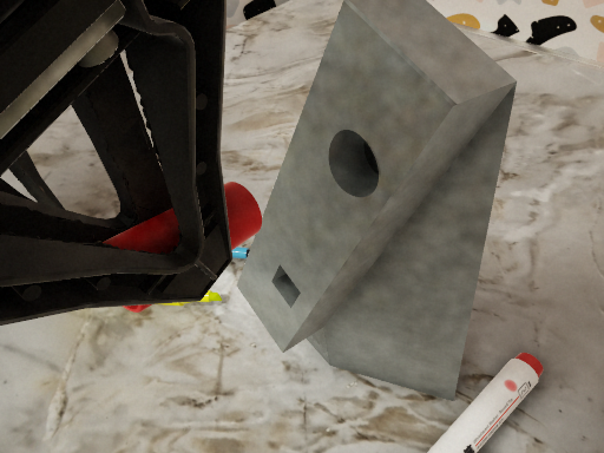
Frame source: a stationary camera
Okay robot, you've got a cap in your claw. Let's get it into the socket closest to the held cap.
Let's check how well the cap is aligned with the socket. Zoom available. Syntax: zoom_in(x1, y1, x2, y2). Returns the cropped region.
zoom_in(50, 0, 420, 370)
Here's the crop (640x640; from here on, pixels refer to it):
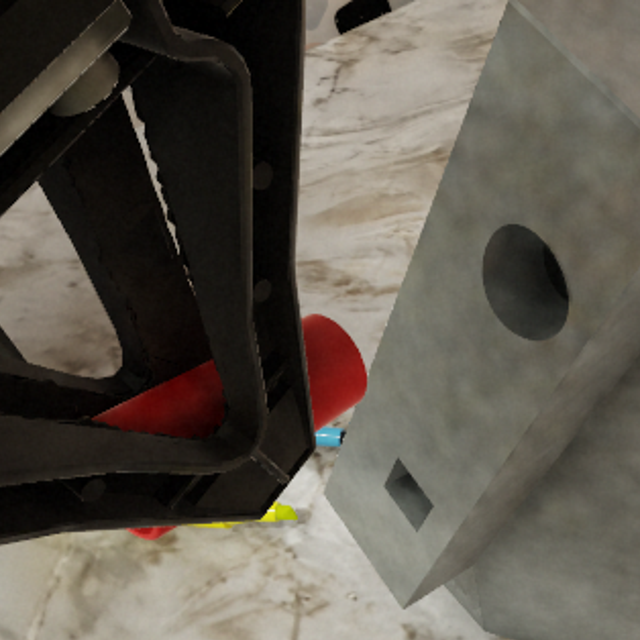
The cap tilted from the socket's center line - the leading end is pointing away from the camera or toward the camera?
Away
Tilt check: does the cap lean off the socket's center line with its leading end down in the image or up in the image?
Up
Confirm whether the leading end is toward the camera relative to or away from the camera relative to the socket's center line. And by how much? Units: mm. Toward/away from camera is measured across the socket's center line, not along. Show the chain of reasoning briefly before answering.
Leading end at (331, 360), socket at (522, 284)
Gap along the axis ≈ 38.2 mm
Pushed straight in, it lands at (509, 286)
Its miss has a component of 12.9 px away from the camera
Scale that way ≈ 3.71 px/mm
Offset = 12.9 / 3.71 = 3.5 mm
Answer: 3.5 mm away
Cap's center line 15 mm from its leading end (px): (255, 404)
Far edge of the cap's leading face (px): (305, 371)
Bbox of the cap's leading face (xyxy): [296, 313, 368, 405]
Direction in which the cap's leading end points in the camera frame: [0.64, -0.44, 0.63]
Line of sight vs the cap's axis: 56°
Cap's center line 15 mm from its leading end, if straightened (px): (244, 396)
